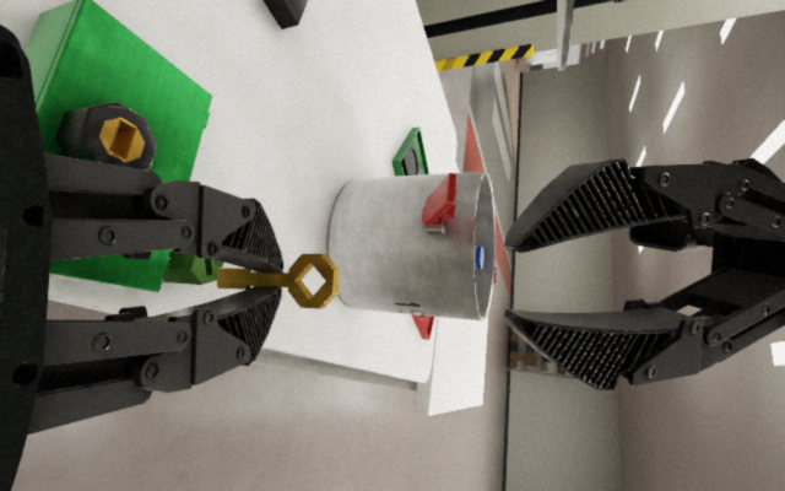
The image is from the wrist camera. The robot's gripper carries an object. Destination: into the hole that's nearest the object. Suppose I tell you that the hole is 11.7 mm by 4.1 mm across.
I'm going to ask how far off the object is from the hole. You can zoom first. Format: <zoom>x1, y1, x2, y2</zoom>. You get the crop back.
<zoom>170, 210, 300, 340</zoom>
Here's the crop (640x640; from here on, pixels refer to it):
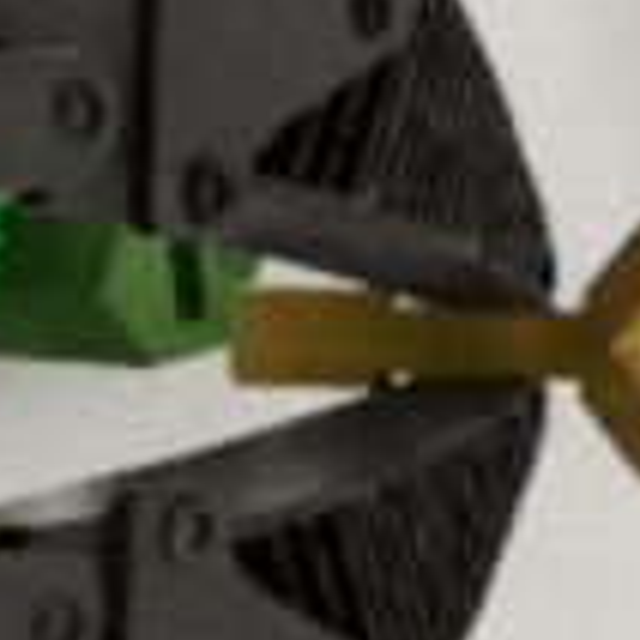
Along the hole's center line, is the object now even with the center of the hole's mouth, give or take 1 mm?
no
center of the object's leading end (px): [232, 334]
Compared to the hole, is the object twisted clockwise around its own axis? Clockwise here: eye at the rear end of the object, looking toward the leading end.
yes
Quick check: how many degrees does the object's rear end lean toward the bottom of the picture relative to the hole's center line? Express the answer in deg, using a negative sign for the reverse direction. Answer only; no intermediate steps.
-2
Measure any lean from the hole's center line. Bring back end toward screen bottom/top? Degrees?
Toward screen bottom, 2°
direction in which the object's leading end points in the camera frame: [-0.92, 0.01, 0.38]
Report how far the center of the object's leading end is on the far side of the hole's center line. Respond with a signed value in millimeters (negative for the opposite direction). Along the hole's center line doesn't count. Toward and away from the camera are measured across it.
-2.8
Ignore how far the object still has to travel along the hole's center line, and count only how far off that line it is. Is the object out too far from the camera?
No
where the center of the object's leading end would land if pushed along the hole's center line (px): [160, 330]
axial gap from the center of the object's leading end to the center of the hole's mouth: 10.9 mm
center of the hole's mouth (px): [187, 272]
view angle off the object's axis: 42 degrees
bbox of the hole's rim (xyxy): [165, 219, 208, 326]
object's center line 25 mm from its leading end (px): [408, 339]
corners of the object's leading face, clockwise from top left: [225, 288], [244, 288], [240, 380], [221, 381]
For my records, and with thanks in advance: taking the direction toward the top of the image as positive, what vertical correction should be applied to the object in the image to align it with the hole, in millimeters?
+6.7 mm
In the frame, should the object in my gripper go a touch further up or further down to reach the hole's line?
up
